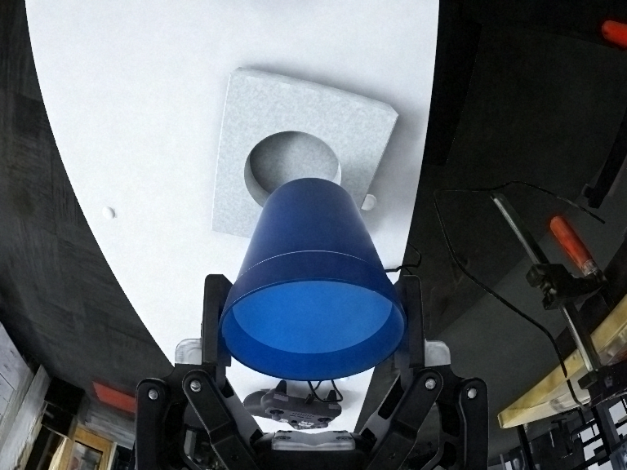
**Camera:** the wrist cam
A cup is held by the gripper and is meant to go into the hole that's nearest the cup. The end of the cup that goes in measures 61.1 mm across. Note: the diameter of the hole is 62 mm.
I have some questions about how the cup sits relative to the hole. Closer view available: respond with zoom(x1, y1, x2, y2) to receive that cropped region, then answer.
zoom(100, 40, 460, 400)
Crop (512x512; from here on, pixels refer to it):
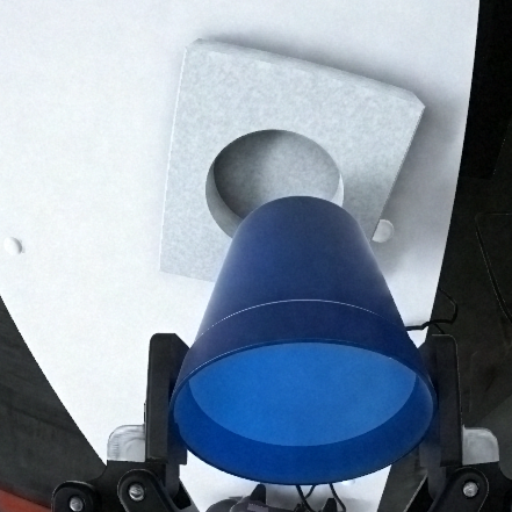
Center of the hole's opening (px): (274, 195)
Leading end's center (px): (299, 253)
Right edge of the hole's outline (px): (343, 199)
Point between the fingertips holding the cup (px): (303, 317)
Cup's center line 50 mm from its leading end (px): (301, 341)
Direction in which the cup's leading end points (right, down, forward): [-0.02, -0.63, 0.78]
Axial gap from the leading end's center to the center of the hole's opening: 24.1 mm
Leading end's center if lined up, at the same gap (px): (270, 223)
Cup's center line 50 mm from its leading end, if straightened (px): (298, 340)
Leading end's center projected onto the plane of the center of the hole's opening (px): (299, 223)
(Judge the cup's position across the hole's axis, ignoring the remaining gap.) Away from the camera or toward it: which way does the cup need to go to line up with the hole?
toward
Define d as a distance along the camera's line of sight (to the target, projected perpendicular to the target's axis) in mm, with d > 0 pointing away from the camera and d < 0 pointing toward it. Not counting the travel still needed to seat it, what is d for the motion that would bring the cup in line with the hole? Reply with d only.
-14.1
